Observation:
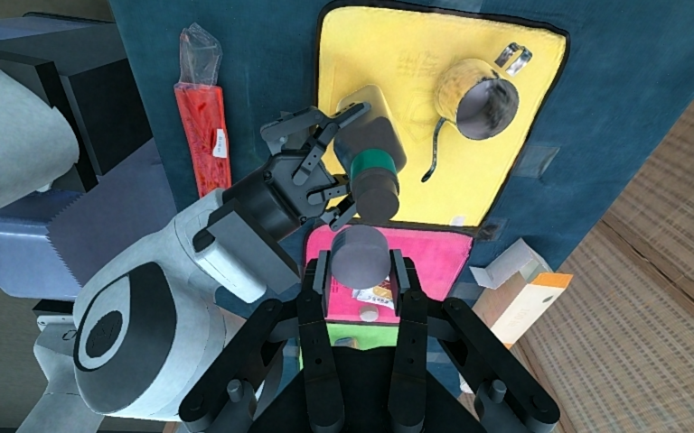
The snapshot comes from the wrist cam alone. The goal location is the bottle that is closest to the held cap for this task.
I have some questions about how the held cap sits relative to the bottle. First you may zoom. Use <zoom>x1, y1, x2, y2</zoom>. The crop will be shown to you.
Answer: <zoom>270, 140, 420, 290</zoom>
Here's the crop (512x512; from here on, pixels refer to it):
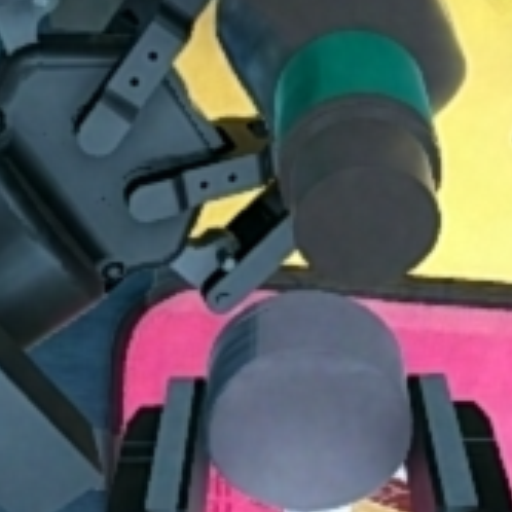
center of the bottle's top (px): [366, 228]
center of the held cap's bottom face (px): [305, 372]
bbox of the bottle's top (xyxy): [292, 165, 440, 286]
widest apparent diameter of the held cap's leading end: 197 px
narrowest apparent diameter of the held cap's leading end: 158 px
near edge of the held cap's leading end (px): [294, 289]
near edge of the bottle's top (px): [361, 165]
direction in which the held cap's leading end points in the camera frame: [0.01, -0.51, 0.86]
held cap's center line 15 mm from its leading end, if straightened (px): [308, 428]
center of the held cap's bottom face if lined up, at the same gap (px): [379, 314]
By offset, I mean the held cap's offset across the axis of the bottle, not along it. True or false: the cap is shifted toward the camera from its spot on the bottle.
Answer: False
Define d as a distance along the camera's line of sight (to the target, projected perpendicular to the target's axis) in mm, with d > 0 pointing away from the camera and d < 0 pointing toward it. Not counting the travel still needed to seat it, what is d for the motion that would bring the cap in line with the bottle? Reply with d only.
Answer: -13.3
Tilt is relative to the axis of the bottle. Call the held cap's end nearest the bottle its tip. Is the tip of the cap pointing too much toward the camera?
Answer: No
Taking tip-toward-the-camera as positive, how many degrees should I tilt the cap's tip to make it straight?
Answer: 7 degrees
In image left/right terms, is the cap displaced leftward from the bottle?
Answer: Yes
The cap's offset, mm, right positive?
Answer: -15.5 mm
